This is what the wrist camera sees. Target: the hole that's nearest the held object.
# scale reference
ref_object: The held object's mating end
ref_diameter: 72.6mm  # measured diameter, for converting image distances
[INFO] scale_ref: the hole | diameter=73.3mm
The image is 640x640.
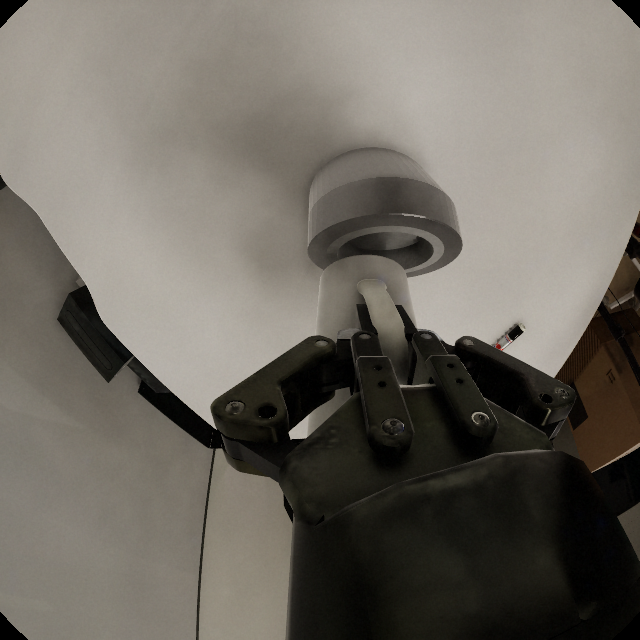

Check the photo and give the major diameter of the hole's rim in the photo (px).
96

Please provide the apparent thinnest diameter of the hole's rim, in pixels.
40

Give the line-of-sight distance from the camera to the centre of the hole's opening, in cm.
22.8 cm

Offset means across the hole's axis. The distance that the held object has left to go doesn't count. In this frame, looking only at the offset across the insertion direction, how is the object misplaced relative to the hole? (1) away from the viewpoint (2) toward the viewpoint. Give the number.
1

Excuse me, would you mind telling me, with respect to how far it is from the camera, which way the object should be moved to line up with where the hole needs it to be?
Nearer the camera

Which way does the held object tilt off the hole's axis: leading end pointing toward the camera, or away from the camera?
Away

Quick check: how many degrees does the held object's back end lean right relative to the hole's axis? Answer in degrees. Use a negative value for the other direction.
+2.2

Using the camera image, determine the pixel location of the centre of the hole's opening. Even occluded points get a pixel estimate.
[385, 254]

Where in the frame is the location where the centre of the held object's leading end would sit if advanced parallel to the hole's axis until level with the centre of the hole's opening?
[362, 266]

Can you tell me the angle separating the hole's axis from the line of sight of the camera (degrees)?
66.1

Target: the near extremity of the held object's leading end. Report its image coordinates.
[360, 254]

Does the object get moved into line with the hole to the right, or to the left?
right

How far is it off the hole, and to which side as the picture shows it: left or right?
18.4 mm to the left

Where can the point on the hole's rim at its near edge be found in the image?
[386, 231]

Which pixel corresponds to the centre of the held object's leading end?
[363, 279]

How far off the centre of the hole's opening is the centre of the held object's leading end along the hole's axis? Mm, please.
12.1 mm

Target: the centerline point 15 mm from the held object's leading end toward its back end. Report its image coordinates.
[364, 296]
